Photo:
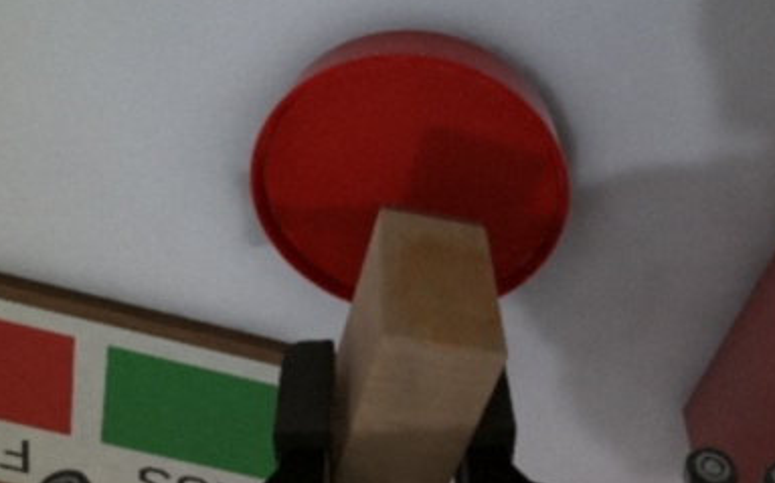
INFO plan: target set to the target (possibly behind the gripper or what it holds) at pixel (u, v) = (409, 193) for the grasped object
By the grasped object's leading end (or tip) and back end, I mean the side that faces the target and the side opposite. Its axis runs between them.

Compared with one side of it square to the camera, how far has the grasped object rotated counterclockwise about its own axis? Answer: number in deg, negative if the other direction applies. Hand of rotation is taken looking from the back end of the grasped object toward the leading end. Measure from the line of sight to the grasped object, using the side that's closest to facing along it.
-16
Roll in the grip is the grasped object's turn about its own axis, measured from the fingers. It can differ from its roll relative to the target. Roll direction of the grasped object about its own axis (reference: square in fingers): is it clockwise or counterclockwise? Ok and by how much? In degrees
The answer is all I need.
clockwise, 13°
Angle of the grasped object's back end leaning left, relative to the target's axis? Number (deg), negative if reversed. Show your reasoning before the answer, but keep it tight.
Leading end at (397, 312)
20 mm back along its center line: (400, 405)
If it were straight, that would be at (383, 406)
The difference has a component of 17.2 px right
At about 6.7 px/mm, that's 17.2 / 6.7 = 2.6 mm
Its back end leans asin(2.6 / 20) = 7° that way, so its leading end points left
Answer: -7
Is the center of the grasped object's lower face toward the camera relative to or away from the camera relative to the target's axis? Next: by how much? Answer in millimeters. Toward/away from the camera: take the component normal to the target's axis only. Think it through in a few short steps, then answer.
Leading end at (397, 312), target at (409, 193)
Gap along the axis ≈ 27.9 mm
Pushed straight on, it lands at (413, 212)
Its miss has a component of 17.9 px away from the camera
Scale that way ≈ 4.07 px/mm
Offset = 17.9 / 4.07 = 4.4 mm
Answer: away, 4.4 mm
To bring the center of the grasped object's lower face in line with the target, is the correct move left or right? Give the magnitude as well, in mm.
left, 1.3 mm
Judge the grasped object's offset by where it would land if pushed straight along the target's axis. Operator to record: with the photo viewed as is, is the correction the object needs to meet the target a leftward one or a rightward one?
Leftward
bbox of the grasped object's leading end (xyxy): [325, 201, 480, 403]
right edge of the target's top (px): (558, 216)
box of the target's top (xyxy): [259, 58, 560, 303]
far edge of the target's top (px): (392, 302)
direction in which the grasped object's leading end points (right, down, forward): [-0.07, -0.55, 0.83]
